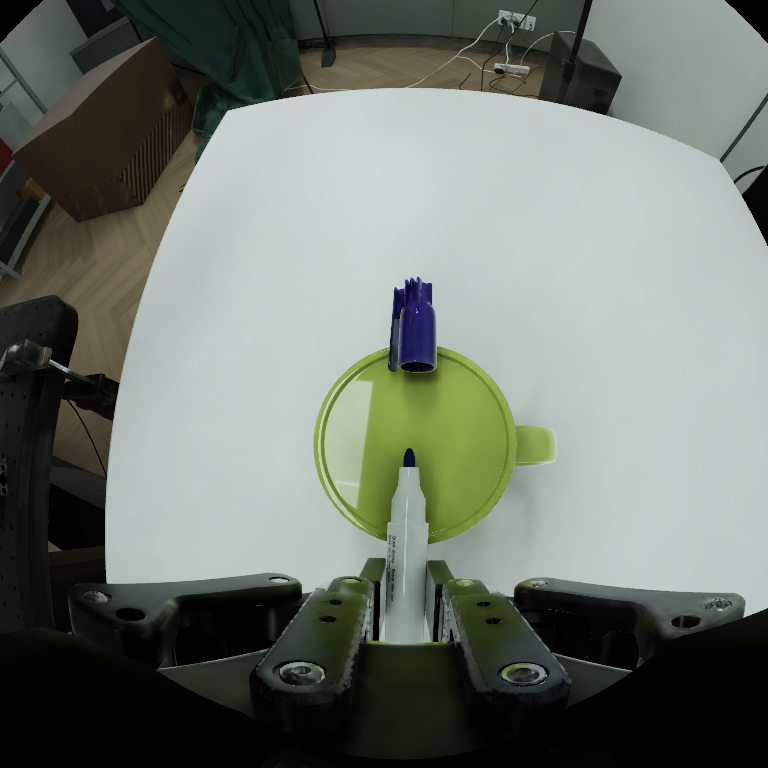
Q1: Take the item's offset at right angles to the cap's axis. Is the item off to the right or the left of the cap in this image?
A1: The left

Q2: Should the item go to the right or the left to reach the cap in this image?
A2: The right

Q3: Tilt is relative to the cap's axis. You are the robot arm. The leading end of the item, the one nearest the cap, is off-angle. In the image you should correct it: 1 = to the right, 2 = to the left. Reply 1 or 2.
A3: 1

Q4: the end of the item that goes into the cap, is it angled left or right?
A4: left

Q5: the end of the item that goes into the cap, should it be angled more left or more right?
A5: right
